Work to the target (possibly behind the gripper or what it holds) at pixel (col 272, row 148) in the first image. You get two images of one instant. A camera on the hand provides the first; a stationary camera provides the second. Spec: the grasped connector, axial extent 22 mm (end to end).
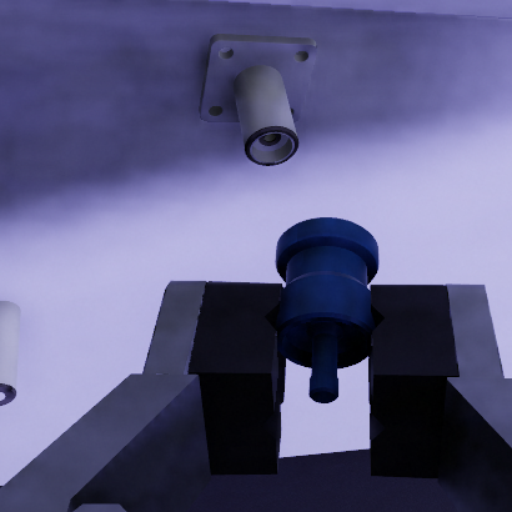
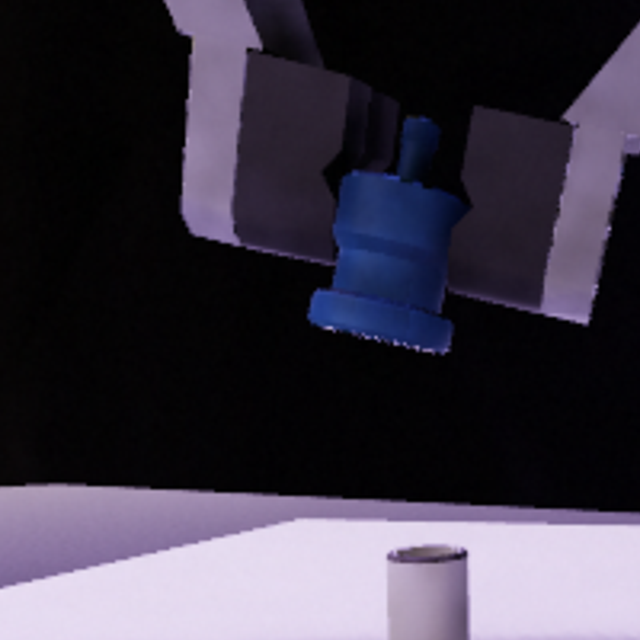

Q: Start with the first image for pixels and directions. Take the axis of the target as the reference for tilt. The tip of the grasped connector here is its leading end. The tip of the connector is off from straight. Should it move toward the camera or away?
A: toward
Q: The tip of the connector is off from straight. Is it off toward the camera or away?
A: away
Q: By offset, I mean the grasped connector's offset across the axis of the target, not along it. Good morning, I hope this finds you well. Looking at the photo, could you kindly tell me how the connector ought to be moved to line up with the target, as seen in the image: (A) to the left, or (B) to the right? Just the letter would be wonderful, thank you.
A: A
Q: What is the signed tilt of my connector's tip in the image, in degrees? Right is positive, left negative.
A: 13°
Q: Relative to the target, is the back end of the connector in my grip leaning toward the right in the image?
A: No
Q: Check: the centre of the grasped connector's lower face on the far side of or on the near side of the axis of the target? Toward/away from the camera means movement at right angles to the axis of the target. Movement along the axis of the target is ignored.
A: near side
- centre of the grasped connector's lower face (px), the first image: (327, 248)
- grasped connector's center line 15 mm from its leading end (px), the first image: (325, 346)
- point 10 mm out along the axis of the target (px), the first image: (283, 197)
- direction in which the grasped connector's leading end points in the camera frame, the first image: [0.02, -0.69, 0.72]
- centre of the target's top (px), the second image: (427, 550)
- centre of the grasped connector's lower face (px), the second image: (379, 339)
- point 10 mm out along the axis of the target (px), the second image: (425, 453)
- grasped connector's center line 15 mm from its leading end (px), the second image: (409, 190)
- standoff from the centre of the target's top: 21.5 mm
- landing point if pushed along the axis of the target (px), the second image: (383, 553)
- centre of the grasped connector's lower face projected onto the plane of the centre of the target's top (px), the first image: (298, 136)
